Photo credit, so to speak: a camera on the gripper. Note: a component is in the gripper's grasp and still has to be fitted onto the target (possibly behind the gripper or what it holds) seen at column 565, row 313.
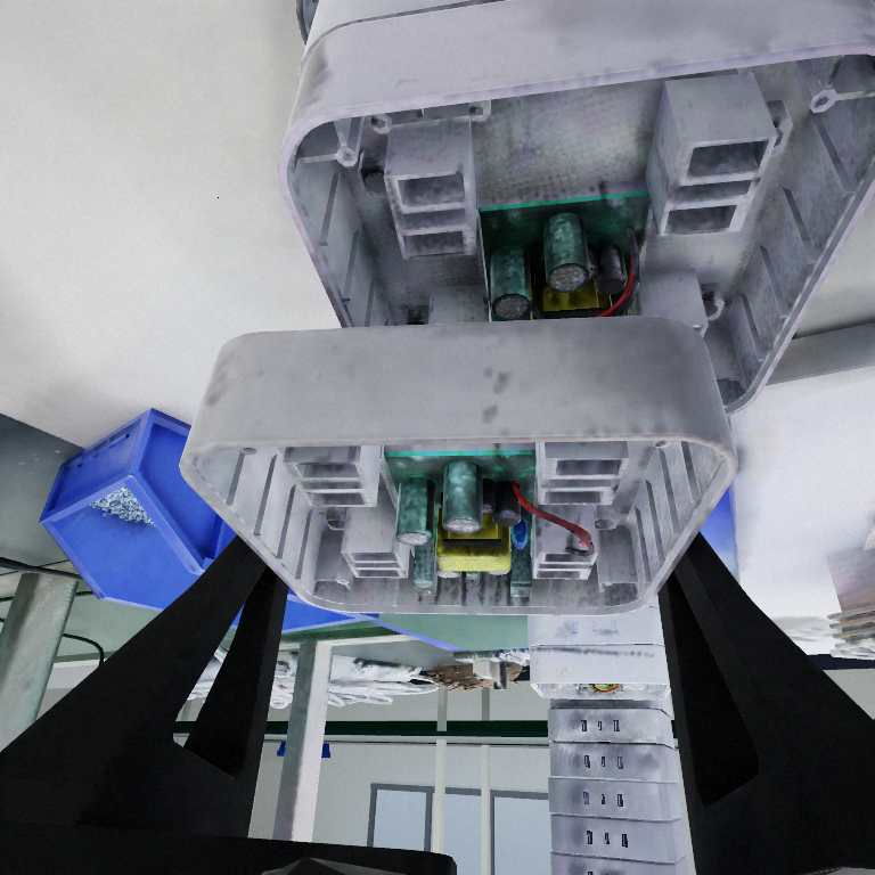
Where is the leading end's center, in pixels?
(463, 457)

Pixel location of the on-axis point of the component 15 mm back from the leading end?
(462, 515)

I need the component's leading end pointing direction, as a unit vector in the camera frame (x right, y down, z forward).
[0.04, -0.85, 0.53]

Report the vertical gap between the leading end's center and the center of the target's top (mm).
16 mm

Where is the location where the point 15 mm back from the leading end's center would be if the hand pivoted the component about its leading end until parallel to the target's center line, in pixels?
(462, 516)

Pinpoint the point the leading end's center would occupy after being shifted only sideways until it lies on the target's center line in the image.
(571, 377)

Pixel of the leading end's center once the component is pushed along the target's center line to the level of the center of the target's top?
(464, 402)

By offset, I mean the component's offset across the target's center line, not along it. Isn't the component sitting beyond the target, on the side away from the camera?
Yes

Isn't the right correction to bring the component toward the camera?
Yes

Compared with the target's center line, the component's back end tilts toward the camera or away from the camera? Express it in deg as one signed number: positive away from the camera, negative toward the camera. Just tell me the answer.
-3

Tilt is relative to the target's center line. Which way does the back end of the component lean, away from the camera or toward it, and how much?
Toward the camera, 3 degrees.

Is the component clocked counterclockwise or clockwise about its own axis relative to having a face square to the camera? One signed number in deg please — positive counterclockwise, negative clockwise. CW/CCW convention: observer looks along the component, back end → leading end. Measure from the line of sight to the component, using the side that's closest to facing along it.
+5

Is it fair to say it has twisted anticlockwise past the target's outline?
No

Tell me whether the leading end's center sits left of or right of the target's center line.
Left
